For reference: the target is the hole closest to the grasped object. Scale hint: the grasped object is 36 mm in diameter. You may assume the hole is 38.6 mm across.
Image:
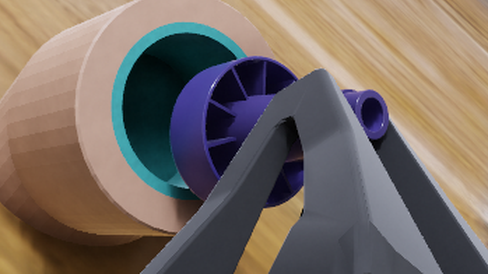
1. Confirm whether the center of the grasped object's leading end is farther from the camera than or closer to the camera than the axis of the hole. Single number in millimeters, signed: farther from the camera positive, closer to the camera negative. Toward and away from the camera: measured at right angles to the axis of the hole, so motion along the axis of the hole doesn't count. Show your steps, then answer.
Leading end at (223, 136), hole at (193, 109)
Gap along the axis ≈ 2.0 mm
Pushed straight in, it lands at (219, 137)
Its miss has a component of 20.9 px farther from the camera
Scale that way ≈ 3.4 px/mm
Offset = 20.9 / 3.4 = 6.1 mm
Final answer: 6.1

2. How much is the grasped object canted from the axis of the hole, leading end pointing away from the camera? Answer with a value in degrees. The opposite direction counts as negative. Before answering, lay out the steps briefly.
Leading end at (223, 136)
30 mm back along its center line: (306, 124)
If it were straight, that would be at (299, 125)
The difference has a component of 7.7 px farther from the camera
At about 3.43 px/mm, that's 7.7 / 3.43 = 2.2 mm
Its rear end leans asin(2.2 / 30) = 4° that way, so its leading end points closer to the camera
Final answer: -4
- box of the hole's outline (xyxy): [122, 32, 256, 188]
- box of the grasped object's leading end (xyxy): [166, 68, 275, 206]
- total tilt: 4°
